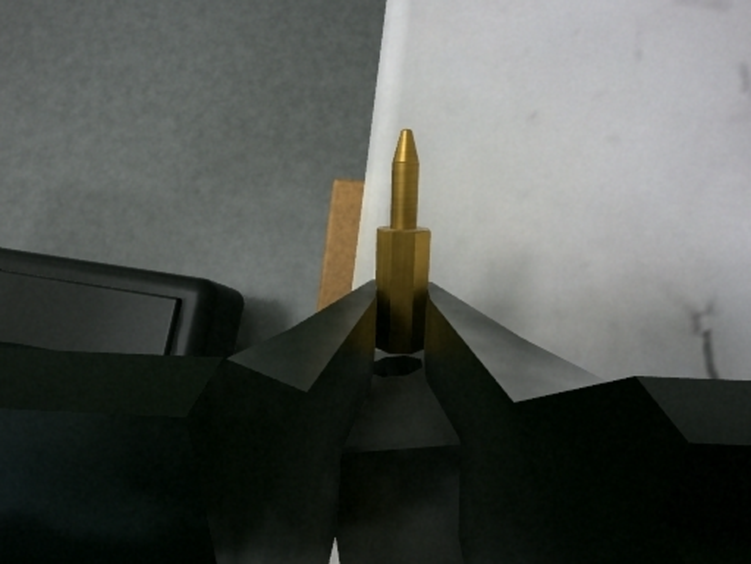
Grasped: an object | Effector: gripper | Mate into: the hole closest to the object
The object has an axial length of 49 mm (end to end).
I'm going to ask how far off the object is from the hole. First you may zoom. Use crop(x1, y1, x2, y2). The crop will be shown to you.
crop(240, 130, 560, 450)
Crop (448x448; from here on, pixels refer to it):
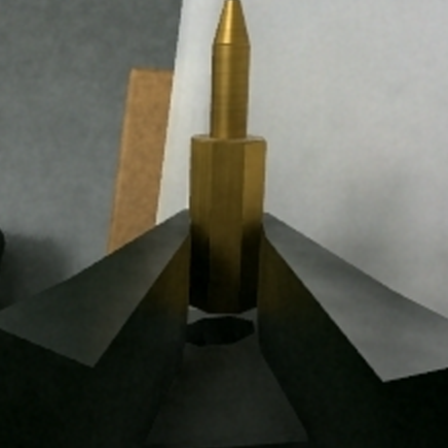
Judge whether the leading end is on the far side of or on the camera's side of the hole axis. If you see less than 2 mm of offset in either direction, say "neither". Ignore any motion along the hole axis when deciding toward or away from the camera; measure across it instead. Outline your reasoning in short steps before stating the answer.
Leading end at (222, 301), hole at (216, 330)
Gap along the axis ≈ 5.2 mm
Pushed straight in, it lands at (225, 330)
Its miss has a component of 1.0 px towards the camera
Scale that way ≈ 2.12 px/mm
Offset = 1.0 / 2.12 = 0.5 mm
=> neither
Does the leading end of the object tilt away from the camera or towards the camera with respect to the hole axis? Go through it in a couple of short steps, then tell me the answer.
If it were straight, the object would be seen about 71° from end-on
It's seen about 69° from end-on
Its rear end leans 71 - 69 = 2° towards the camera, so its leading end points away from the camera
=> away
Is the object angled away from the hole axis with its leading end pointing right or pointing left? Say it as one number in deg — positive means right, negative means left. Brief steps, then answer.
Leading end at (222, 301)
30 mm back along its center line: (228, 124)
If it were straight, that would be at (204, 125)
The difference has a component of 24.3 px right
At about 6.19 px/mm, that's 24.3 / 6.19 = 3.9 mm
Its rear end leans asin(3.9 / 30) = 7° that way, so its leading end points left
=> -7
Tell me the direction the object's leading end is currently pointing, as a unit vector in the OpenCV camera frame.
[-0.02, 0.97, 0.23]
